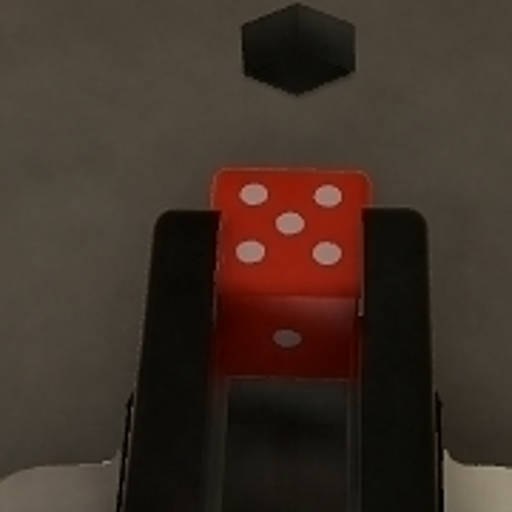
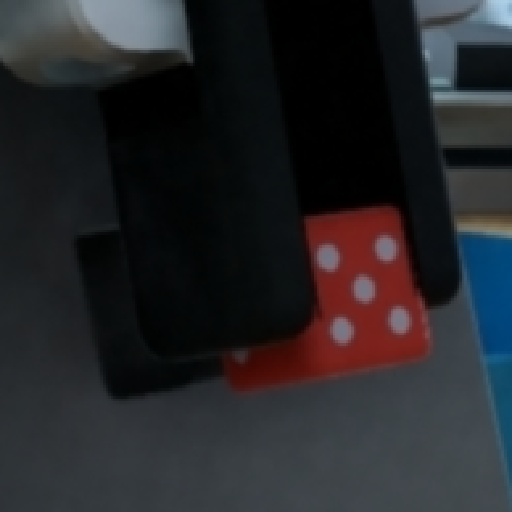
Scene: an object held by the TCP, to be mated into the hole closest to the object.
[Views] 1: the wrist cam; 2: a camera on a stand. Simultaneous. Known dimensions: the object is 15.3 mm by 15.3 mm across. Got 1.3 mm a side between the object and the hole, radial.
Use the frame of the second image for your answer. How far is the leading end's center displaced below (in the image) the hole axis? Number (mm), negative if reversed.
+3.2

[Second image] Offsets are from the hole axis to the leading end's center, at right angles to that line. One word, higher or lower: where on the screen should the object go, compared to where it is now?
higher

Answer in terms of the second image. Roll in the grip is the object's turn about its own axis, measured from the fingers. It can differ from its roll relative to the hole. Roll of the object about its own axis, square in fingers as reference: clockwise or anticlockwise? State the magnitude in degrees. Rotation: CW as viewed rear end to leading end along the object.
0°

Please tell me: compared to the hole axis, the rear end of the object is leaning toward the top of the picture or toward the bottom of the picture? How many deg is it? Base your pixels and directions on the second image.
1° down

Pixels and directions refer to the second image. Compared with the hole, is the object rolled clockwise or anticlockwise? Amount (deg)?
1° clockwise

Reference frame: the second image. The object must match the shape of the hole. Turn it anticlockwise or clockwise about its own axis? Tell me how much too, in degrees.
1° anticlockwise
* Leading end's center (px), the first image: [289, 321]
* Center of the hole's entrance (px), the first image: [291, 448]
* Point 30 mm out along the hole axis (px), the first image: [283, 278]
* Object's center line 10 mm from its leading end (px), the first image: [289, 258]
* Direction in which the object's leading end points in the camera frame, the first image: [-0.01, 0.67, 0.74]
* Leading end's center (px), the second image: [272, 308]
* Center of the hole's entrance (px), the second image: [160, 303]
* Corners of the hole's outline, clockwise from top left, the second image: [71, 230], [211, 208], [246, 373], [107, 402]
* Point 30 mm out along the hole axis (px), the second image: [336, 259]
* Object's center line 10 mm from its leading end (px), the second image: [331, 296]
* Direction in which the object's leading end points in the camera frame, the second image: [-0.64, 0.12, 0.76]
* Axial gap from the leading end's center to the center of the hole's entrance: 18.8 mm
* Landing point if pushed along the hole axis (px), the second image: [165, 334]
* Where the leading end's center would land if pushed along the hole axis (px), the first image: [294, 422]
